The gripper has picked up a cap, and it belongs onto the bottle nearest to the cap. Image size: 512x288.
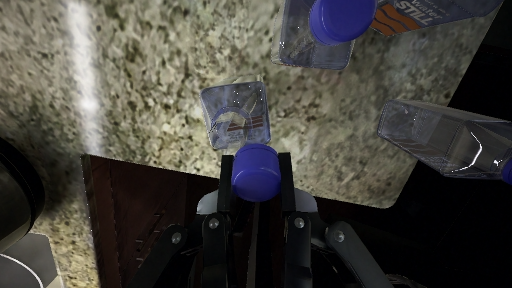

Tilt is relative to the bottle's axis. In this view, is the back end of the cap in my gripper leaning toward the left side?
No
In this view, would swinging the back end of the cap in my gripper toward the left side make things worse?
No
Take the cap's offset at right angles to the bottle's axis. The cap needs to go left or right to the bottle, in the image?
Left
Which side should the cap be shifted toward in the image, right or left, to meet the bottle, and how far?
Left, 22.1 mm
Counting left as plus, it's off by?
-22.1 mm
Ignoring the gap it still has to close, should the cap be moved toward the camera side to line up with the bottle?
Yes
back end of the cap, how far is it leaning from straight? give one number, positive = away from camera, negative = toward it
+15°
